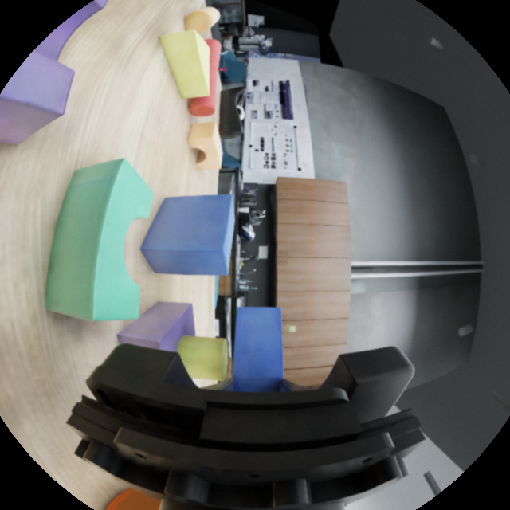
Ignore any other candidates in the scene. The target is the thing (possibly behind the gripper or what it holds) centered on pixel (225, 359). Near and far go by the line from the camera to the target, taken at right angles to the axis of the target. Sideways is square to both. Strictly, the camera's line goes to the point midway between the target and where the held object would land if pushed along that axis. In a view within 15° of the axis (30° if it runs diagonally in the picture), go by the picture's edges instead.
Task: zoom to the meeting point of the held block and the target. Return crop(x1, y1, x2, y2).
crop(190, 290, 340, 440)
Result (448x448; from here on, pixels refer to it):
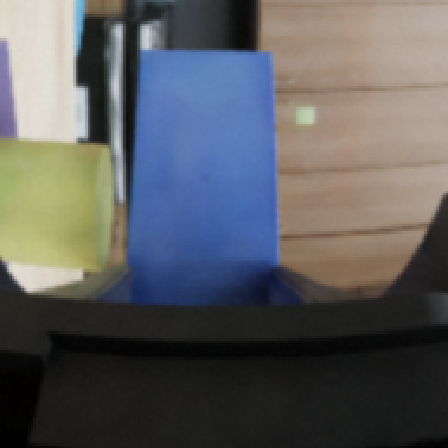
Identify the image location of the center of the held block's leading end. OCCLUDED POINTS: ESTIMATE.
x=142, y=209
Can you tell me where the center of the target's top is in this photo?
x=105, y=207
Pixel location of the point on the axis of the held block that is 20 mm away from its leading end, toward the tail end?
x=208, y=210
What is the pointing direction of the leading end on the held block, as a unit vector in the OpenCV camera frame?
[-1.00, -0.01, 0.02]
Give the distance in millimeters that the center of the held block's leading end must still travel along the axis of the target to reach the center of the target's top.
10.1 mm
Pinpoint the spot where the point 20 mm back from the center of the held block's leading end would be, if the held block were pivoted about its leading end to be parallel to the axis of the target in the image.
x=208, y=210
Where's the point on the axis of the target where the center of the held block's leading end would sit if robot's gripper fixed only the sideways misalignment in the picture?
x=140, y=209
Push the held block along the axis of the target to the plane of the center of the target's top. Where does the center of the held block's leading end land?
x=110, y=207
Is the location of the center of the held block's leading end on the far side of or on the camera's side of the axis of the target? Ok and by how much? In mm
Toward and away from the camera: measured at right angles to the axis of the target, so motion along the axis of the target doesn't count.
Can't tell exactly from this view: somewhere between 7.0 mm to the far side and 27.0 mm to the far side. A closer look or another angle would help.
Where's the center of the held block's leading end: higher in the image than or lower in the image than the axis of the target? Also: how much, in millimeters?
0.1 mm higher
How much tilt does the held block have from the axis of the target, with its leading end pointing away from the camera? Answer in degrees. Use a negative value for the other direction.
0
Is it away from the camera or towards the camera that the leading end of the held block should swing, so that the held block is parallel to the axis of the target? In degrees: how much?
0°
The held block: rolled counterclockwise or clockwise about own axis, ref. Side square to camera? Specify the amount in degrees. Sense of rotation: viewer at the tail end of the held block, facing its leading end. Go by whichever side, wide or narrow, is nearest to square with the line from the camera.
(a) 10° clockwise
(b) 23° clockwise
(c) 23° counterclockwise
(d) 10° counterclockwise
a
